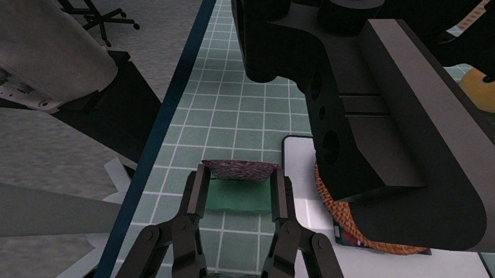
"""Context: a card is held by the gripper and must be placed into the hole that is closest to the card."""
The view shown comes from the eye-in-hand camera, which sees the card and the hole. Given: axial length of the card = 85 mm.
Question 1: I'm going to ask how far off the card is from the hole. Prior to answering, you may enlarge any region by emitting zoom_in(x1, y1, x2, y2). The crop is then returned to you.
zoom_in(190, 90, 310, 210)
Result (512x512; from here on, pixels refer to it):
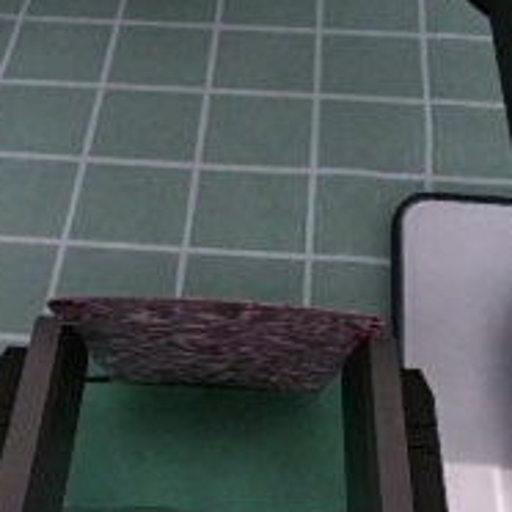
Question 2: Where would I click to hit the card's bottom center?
[216, 386]
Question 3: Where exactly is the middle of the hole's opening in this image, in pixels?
[175, 380]
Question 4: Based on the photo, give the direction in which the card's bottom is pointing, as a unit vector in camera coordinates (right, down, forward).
[-0.04, 0.39, 0.92]
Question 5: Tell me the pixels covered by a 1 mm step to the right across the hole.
3.6
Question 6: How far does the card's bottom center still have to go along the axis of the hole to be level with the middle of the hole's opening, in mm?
Unclear at this size: probably 0 to 9 mm. A closer look would help.
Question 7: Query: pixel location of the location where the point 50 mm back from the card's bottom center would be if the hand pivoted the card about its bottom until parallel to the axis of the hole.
[205, 325]
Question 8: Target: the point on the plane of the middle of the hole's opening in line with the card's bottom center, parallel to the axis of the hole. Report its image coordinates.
[216, 390]
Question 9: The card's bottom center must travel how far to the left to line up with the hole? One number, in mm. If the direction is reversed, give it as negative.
10.4
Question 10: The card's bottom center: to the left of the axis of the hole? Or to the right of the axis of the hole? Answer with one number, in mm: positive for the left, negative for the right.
-10.4
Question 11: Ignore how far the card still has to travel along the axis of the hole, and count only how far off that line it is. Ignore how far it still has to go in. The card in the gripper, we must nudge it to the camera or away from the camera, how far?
Away from the camera, 6.3 mm.
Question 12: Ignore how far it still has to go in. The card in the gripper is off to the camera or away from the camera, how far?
To the camera, 6.3 mm.
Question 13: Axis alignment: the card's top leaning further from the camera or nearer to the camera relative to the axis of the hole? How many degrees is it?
Nearer, 6.3°
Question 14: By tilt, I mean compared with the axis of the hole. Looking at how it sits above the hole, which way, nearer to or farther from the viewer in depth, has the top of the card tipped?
Toward the viewer
